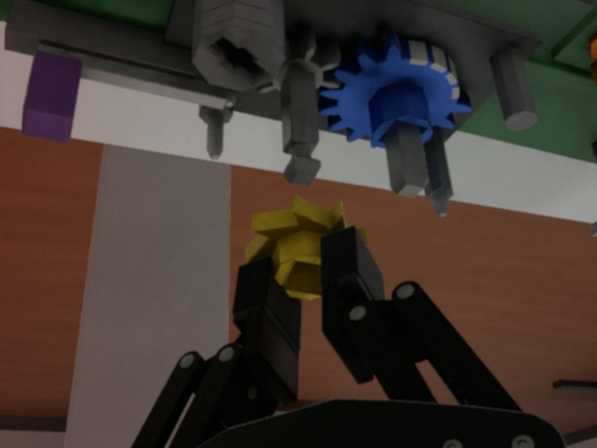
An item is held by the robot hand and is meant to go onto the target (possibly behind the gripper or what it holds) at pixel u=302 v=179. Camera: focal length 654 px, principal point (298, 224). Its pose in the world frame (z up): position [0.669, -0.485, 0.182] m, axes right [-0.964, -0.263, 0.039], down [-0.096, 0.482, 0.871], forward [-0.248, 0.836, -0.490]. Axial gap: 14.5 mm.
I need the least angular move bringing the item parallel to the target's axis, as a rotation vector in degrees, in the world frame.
[-15, -4, 0]
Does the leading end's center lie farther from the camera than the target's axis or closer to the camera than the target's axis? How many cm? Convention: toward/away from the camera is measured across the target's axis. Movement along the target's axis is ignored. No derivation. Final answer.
0.47 cm farther
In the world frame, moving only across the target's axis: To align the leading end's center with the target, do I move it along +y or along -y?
-y
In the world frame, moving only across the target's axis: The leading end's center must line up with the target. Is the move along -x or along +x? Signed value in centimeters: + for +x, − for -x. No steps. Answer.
0.13
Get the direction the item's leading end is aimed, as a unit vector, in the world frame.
[-0.07, 0.26, -0.96]
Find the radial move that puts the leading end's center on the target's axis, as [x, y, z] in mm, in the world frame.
[1.3, -4.5, 0.0]
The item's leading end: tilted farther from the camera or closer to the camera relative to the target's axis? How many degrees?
15.4° farther
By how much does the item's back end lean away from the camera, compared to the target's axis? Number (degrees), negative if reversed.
-15.4
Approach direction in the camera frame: [-0.04, -0.87, 0.49]
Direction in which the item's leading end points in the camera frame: [-0.03, -0.71, 0.70]
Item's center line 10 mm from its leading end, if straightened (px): (306, 272)
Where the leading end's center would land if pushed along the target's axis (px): (302, 189)
